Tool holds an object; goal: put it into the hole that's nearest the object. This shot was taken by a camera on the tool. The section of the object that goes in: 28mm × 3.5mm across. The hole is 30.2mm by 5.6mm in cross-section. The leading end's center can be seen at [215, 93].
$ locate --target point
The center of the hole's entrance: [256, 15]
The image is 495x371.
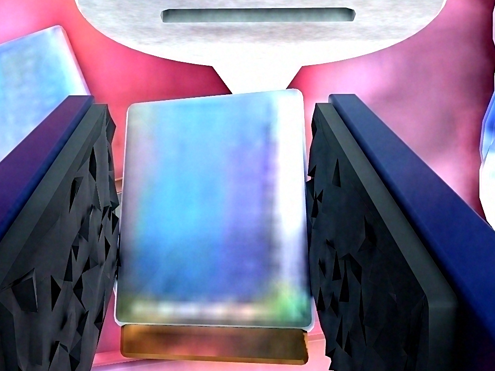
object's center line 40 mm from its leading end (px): [214, 357]
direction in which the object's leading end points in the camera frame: [0.01, -0.95, 0.31]
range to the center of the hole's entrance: 10.4 cm
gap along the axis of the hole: 11.9 mm
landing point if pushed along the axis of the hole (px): [216, 20]

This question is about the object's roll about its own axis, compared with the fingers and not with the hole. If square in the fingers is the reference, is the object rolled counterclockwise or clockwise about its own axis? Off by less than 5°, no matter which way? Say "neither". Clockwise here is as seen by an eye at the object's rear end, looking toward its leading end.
counterclockwise

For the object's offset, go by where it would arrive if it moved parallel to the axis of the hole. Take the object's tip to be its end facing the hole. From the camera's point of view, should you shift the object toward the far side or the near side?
The near side

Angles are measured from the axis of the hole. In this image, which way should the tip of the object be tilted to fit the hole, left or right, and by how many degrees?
Right, 2 degrees

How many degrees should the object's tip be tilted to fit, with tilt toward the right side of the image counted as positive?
2°

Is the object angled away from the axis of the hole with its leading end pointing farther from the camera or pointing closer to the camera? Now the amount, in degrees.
farther, 11°

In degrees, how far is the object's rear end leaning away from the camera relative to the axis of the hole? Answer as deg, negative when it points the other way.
-11

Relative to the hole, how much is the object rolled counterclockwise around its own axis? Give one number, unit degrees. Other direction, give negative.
3

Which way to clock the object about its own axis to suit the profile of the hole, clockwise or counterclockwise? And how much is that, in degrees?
clockwise, 3°
